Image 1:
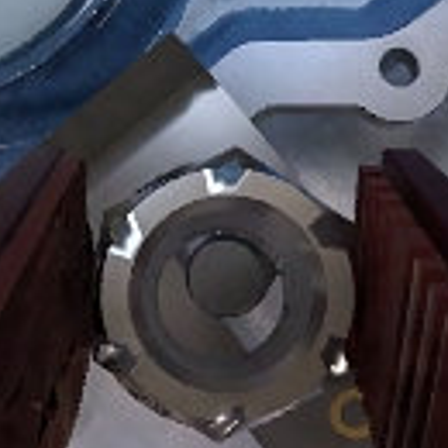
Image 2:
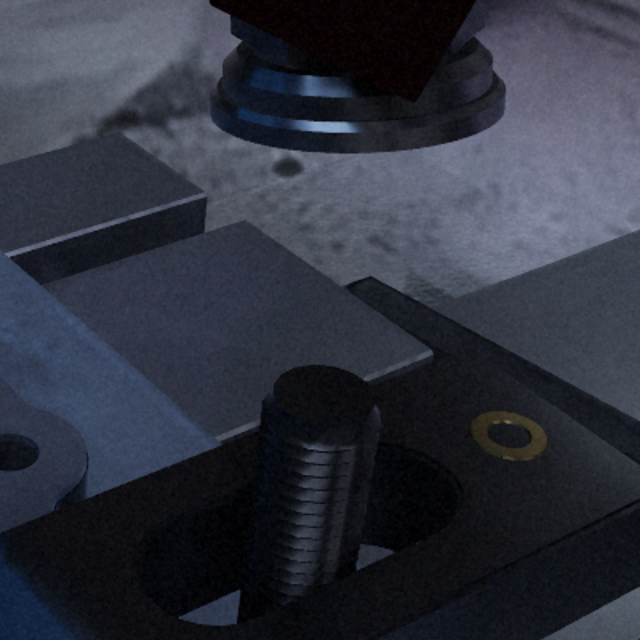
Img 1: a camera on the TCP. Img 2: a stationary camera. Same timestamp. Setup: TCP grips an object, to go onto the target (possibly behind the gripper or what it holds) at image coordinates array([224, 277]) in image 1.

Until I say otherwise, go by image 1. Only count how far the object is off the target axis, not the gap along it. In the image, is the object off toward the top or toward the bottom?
Top

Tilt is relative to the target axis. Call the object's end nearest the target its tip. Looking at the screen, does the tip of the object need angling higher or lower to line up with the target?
Higher

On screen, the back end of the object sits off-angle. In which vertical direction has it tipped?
Up

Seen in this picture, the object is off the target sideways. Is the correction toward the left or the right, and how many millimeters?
Toward the left, 4 mm

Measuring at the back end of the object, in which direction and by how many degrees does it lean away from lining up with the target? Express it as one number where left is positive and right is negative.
-9°
